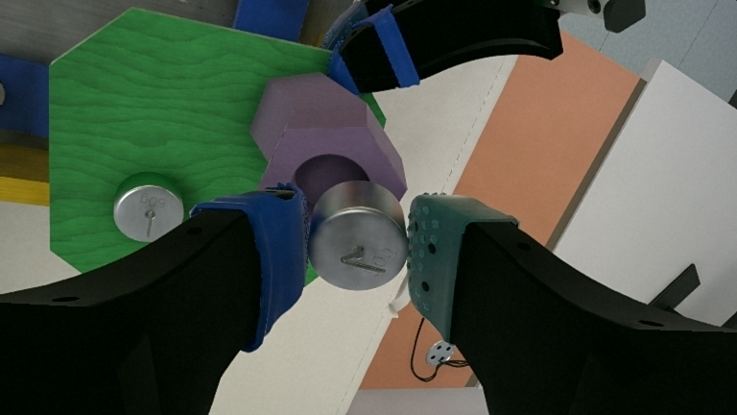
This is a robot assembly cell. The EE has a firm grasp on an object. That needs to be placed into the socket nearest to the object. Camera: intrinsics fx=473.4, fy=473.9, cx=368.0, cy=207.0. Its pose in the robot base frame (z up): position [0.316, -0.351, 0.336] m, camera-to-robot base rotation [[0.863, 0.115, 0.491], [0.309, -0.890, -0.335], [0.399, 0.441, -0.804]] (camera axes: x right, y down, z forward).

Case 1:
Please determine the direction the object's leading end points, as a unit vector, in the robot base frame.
[0.36, 0.13, -0.92]

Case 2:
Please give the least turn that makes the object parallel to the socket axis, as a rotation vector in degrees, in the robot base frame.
[-1, -1, -1]

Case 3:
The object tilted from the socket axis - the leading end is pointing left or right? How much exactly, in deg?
1 deg left

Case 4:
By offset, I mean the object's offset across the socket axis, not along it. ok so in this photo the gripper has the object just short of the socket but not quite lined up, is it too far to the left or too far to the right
too far to the right

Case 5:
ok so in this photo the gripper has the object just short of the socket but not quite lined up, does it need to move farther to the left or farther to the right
farther to the left

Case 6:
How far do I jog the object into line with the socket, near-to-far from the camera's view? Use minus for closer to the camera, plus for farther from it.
+2.7 mm

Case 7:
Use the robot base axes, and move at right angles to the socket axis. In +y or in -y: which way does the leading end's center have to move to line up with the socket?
-y

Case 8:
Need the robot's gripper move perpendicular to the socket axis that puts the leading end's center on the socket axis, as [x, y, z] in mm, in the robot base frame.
[-6.9, -4.4, -3.3]
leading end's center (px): (358, 220)
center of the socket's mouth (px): (330, 192)
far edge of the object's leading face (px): (354, 258)
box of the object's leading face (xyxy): [312, 179, 404, 258]
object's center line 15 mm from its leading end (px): (358, 252)
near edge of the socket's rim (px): (333, 154)
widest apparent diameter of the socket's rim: 83 px
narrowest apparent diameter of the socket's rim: 74 px
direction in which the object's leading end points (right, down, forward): [-0.02, -0.49, 0.87]
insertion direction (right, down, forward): [-0.01, -0.46, 0.89]
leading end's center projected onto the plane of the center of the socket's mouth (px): (358, 187)
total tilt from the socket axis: 2 deg
